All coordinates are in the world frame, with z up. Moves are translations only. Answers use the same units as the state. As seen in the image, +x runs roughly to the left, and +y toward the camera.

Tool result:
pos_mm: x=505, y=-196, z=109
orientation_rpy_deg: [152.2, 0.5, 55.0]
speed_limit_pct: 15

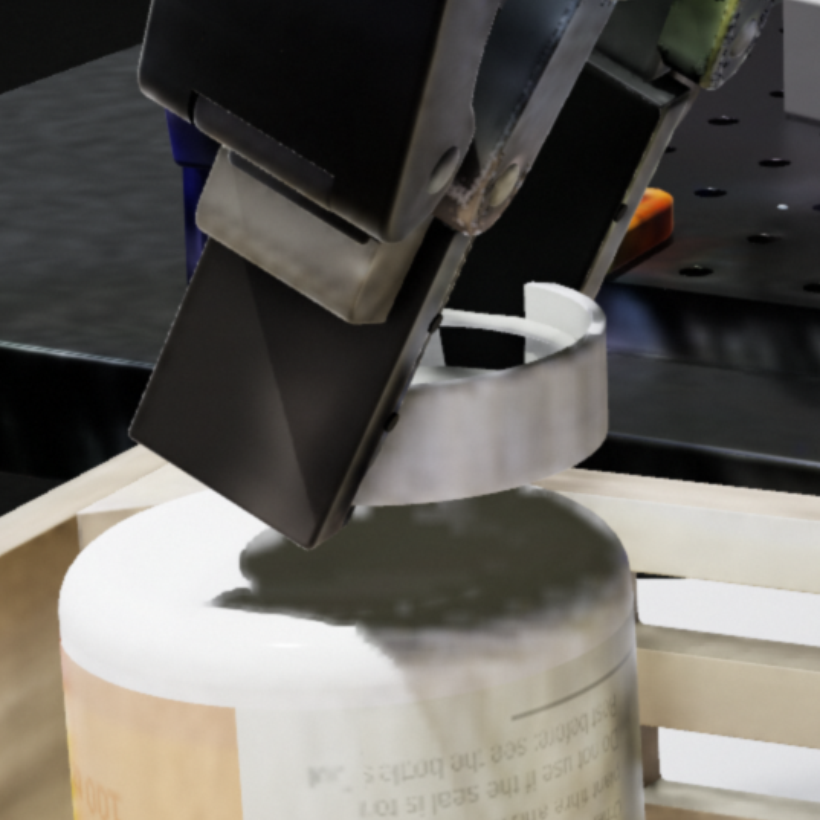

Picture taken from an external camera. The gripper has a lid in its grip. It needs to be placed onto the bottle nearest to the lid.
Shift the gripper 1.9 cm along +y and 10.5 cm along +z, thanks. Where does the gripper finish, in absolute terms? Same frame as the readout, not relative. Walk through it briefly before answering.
Now at x=505, y=-196, z=109
Move by x=0, y=19, z=105
x: 505 + 0 = 505
y: -196 + 19 = -177
z: 109 + 105 = 214
Answer: x=505, y=-177, z=214
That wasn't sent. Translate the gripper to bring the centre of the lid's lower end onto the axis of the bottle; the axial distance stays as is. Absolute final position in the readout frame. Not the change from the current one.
x=511, y=-199, z=109
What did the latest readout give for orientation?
[152.2, 0.5, 55.0]
